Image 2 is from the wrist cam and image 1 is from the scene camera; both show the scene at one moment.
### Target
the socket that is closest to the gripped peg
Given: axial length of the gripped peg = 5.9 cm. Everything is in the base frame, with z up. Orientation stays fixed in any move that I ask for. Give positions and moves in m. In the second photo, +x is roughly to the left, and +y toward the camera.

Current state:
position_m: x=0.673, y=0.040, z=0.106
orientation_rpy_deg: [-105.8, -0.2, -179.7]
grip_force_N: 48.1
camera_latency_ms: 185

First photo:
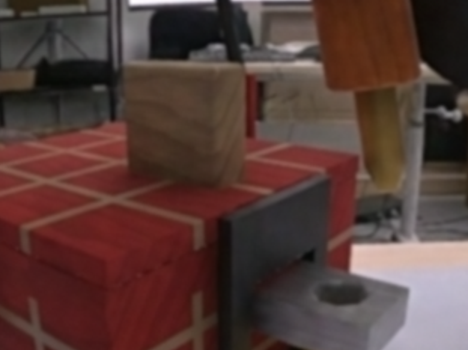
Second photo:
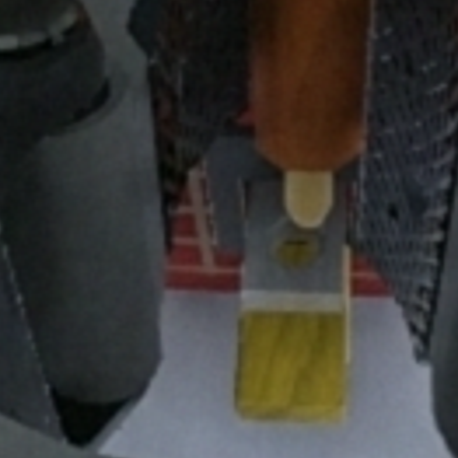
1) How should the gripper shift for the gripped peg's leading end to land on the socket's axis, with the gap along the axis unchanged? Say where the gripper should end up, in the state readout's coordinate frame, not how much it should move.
x=0.675, y=0.034, z=0.106

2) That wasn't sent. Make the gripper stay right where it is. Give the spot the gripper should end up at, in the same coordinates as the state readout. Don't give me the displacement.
x=0.673, y=0.040, z=0.106
